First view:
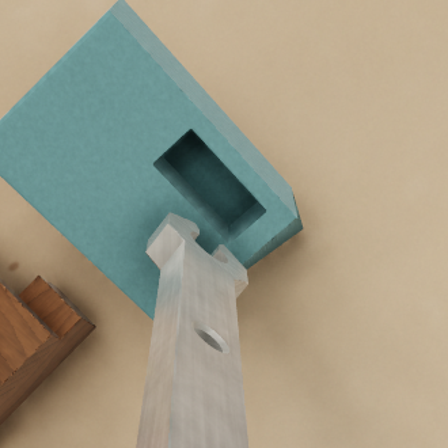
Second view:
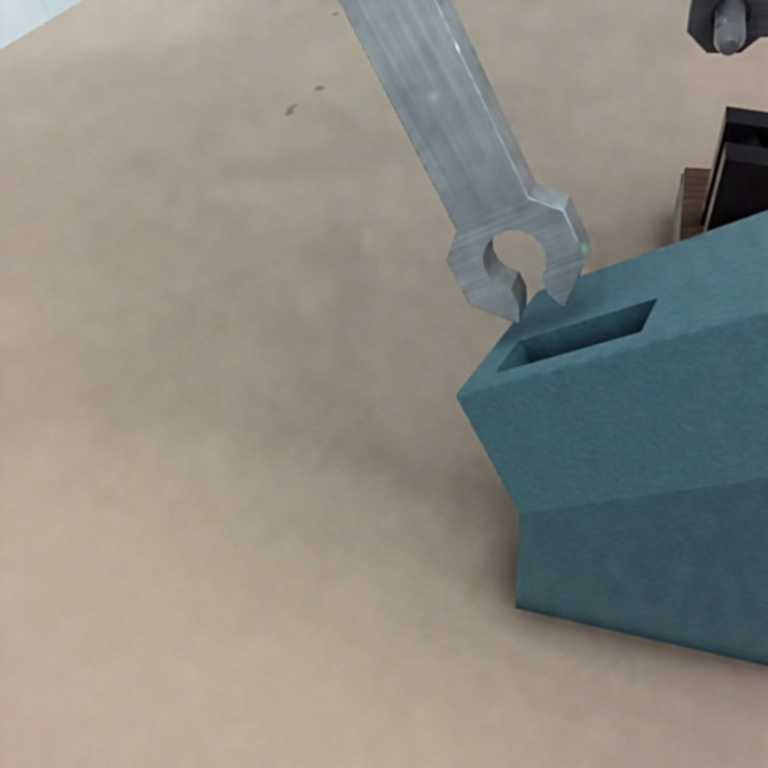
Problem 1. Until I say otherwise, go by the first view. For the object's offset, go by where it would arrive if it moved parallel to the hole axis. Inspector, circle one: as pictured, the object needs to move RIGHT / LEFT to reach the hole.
Right
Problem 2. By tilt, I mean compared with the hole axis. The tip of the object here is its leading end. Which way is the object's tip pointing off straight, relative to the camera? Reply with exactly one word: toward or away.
away
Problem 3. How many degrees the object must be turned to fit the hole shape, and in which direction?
9° clockwise
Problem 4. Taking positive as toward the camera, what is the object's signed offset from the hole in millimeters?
-16 mm
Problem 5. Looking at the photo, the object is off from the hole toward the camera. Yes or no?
No
